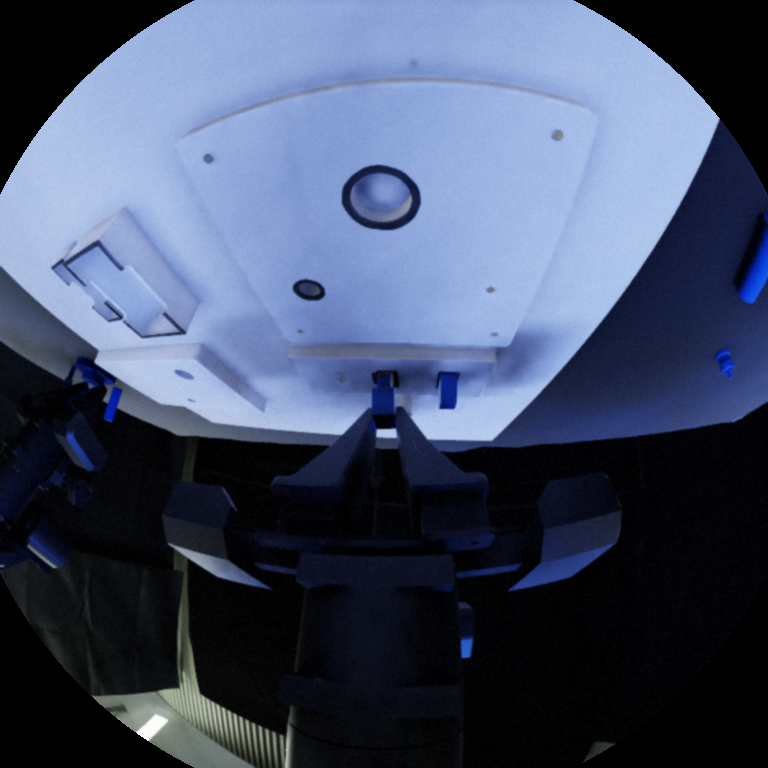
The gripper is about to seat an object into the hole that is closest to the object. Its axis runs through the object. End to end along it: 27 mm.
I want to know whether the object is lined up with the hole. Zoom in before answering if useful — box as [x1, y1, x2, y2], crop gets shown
[330, 340, 430, 440]
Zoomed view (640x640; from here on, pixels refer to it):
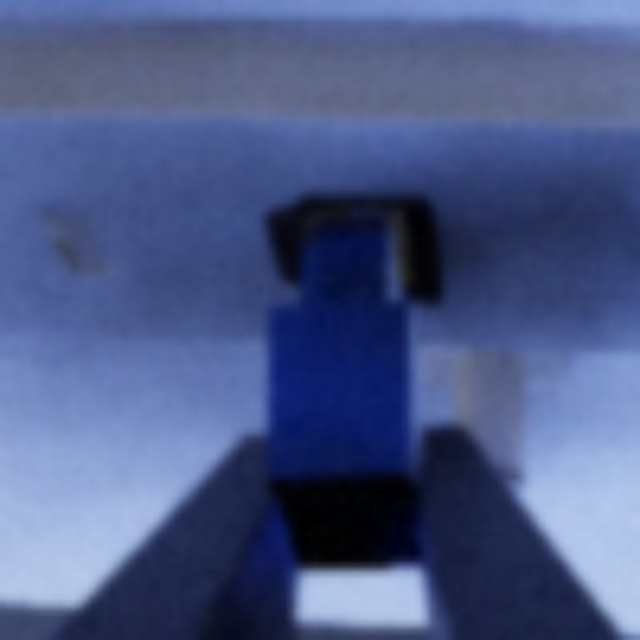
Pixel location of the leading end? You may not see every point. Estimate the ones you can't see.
(353, 261)
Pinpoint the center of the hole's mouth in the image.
(359, 251)
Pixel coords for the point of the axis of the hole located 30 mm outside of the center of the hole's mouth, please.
(334, 558)
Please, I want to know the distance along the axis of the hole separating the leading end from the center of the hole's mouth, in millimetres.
2.0
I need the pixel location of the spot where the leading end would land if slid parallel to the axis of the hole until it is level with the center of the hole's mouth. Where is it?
(354, 242)
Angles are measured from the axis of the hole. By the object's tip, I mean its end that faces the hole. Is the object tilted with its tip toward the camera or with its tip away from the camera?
It's tilted 6.6° with its tip away from the camera.
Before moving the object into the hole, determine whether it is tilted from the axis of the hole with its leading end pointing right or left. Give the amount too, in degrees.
3.9° left
